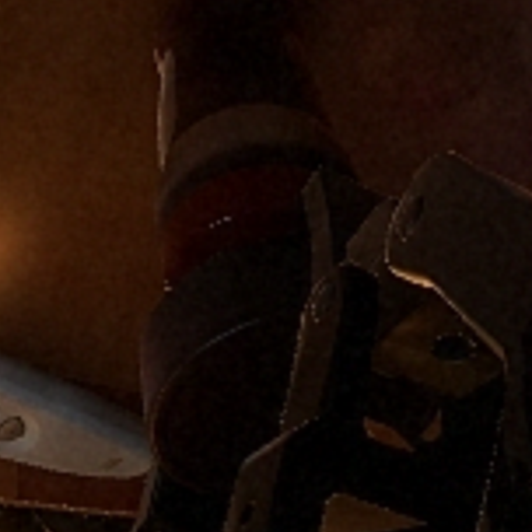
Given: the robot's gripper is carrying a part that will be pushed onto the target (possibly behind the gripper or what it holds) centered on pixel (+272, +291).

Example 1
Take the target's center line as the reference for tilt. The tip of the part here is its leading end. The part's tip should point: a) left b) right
b
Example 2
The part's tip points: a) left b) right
a
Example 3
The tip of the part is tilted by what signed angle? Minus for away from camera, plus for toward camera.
-4°
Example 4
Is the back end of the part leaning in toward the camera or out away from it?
toward
